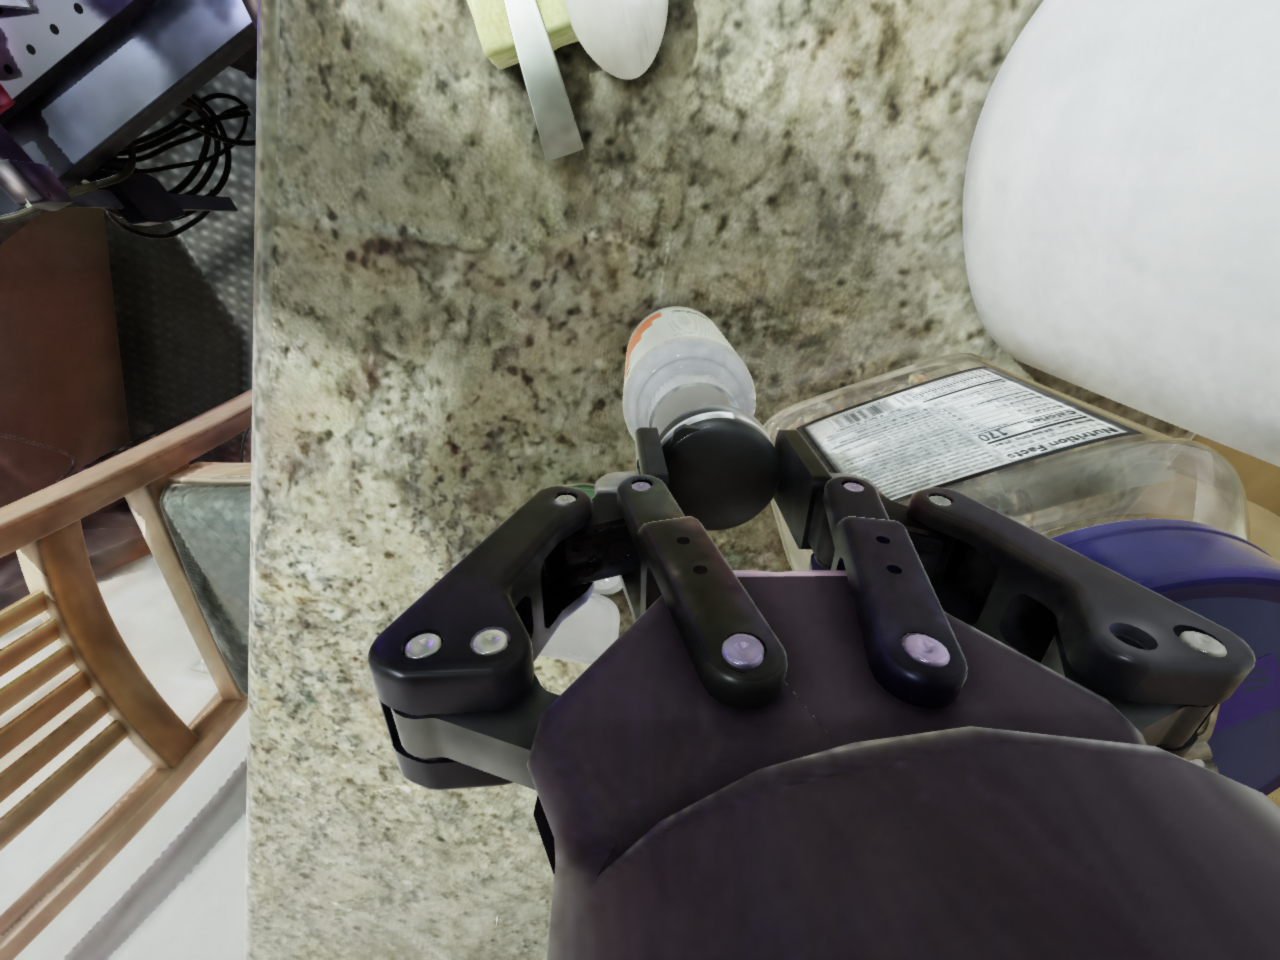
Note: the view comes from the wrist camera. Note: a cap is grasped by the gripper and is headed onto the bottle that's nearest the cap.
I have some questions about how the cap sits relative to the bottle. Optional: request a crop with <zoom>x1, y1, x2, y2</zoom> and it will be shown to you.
<zoom>570, 320, 800, 550</zoom>
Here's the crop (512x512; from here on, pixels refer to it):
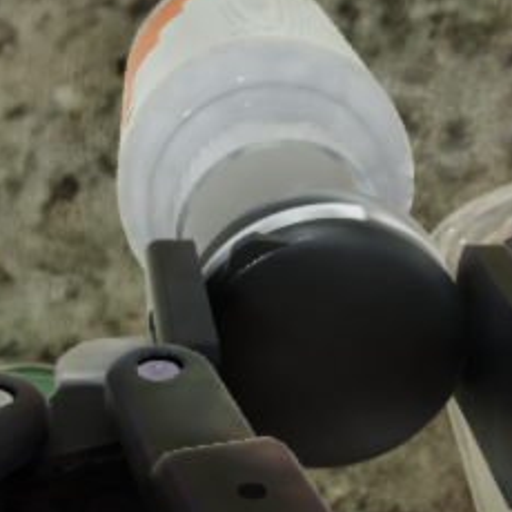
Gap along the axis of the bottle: 5 mm
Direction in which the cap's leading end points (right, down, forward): [-0.01, -0.52, 0.85]

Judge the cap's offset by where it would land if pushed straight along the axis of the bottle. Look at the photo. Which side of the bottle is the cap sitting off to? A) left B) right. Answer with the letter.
B

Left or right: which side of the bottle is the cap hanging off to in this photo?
right
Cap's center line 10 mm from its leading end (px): (323,344)
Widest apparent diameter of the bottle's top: 212 px
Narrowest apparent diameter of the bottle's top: 193 px
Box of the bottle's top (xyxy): [174, 138, 385, 336]
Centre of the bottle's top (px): (279,241)

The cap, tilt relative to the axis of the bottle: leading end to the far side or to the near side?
Near side

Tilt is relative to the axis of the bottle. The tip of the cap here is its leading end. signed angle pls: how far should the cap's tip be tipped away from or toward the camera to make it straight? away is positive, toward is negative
+5°
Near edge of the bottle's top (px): (249,143)
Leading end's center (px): (314,310)

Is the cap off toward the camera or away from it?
away

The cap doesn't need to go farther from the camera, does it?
No, it doesn't.
